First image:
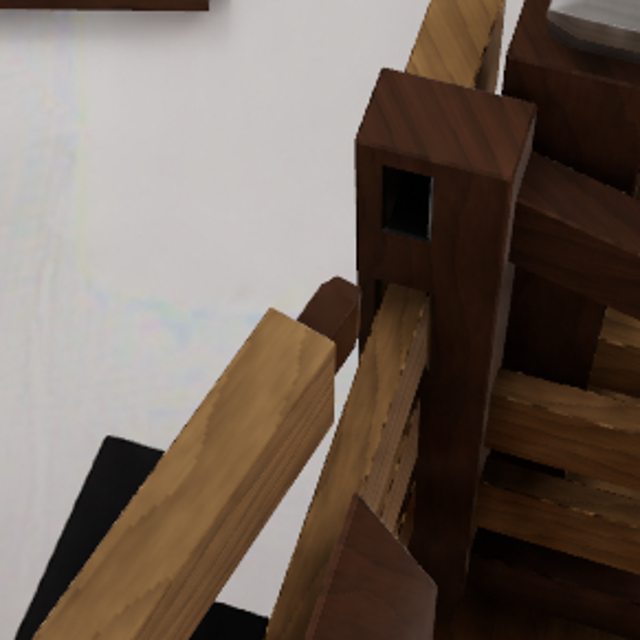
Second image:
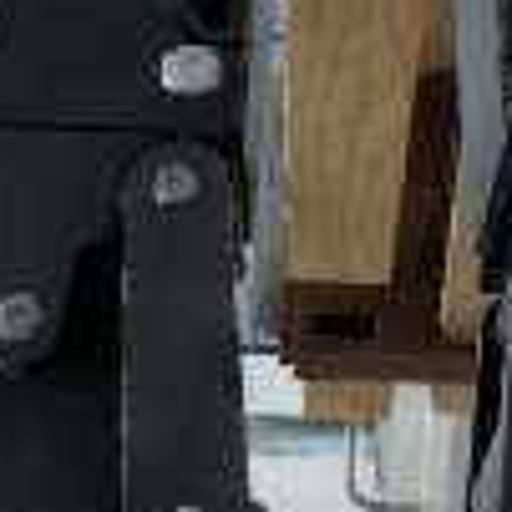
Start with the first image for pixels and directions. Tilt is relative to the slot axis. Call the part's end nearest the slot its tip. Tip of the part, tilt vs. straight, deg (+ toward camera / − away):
2.4°

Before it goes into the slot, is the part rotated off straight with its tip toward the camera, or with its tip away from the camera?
It's rotated with its tip toward the camera.

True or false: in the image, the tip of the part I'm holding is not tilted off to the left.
True

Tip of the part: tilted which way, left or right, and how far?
13.7° to the right

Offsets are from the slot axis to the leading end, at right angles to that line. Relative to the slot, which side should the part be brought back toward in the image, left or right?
Right

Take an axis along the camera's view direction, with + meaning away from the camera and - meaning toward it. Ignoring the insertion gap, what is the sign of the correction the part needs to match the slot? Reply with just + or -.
+

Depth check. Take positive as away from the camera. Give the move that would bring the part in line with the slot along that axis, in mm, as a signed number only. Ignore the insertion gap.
+1.7
